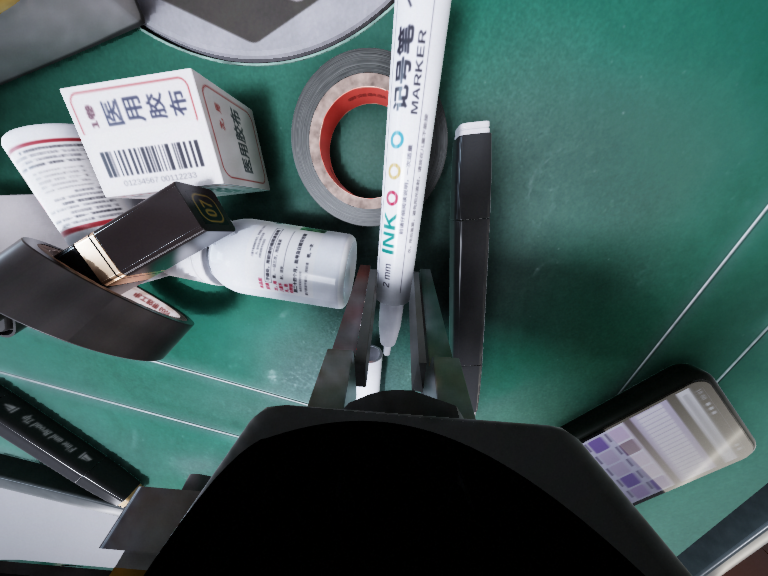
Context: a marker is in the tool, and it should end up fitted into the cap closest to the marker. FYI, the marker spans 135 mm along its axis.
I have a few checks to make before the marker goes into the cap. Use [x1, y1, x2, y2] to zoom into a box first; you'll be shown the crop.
[310, 290, 450, 430]
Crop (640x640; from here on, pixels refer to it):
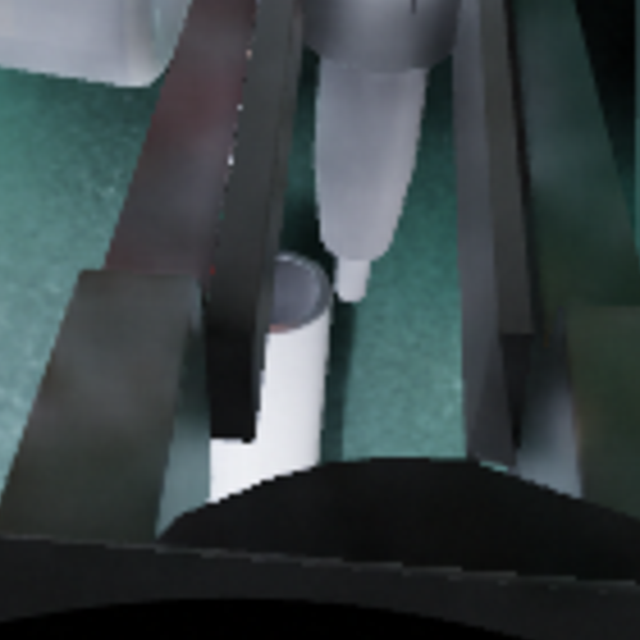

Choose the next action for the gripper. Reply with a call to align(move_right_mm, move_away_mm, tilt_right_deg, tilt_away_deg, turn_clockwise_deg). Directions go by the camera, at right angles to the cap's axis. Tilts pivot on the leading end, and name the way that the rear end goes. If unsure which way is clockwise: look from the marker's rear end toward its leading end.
align(-9.0, 10.0, -1, -1, 0)

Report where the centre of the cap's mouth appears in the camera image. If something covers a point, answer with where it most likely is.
[270, 288]

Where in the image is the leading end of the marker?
[349, 298]

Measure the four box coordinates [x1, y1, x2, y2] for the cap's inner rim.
[222, 257, 317, 323]

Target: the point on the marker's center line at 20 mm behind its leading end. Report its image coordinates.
[365, 142]

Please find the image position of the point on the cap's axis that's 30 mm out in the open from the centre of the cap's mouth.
[278, 72]

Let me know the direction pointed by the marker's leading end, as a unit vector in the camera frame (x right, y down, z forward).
[-0.07, 0.89, 0.45]

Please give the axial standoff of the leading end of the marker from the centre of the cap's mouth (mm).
8.4

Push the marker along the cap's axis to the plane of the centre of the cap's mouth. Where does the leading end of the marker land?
[345, 356]
